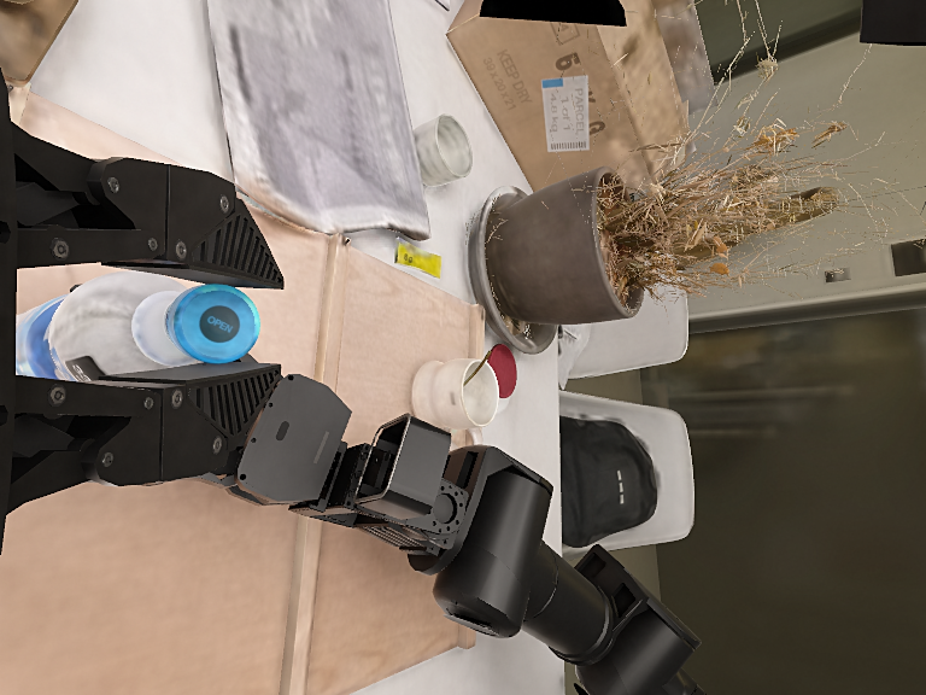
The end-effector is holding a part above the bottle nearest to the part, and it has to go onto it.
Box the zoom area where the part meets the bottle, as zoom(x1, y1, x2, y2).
zoom(100, 240, 280, 420)
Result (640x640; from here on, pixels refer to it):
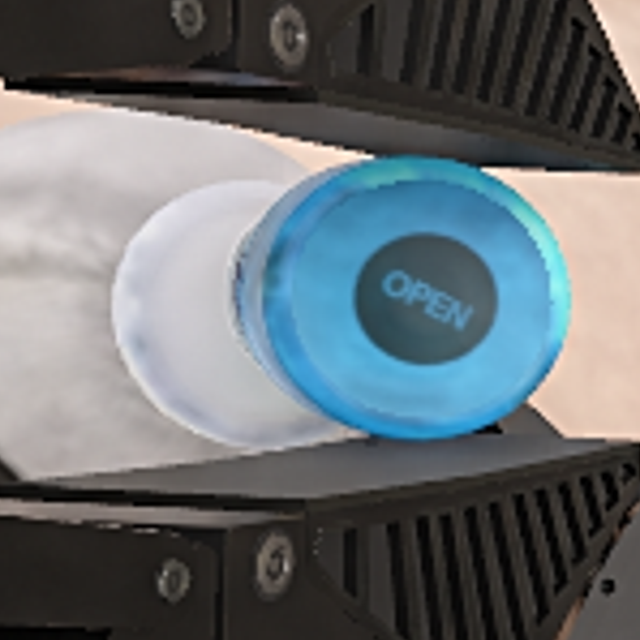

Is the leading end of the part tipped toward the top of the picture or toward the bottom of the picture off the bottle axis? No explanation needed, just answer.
up

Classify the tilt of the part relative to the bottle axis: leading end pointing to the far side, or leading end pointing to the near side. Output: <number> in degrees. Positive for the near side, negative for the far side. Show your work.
Leading end at (394, 295)
10 mm back along its center line: (413, 297)
If it were straight, that would be at (442, 283)
The difference has a component of 29.1 px to the near side
At about 8.66 px/mm, that's 29.1 / 8.66 = 3.4 mm
Its back end leans asin(3.4 / 10) = 20° that way, so its leading end points to the far side
Answer: -20
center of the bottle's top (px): (330, 298)
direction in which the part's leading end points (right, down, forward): [-0.60, -0.06, 0.79]
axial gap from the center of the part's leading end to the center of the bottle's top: 15.9 mm
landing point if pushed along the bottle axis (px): (323, 312)
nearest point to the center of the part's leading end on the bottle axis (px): (400, 280)
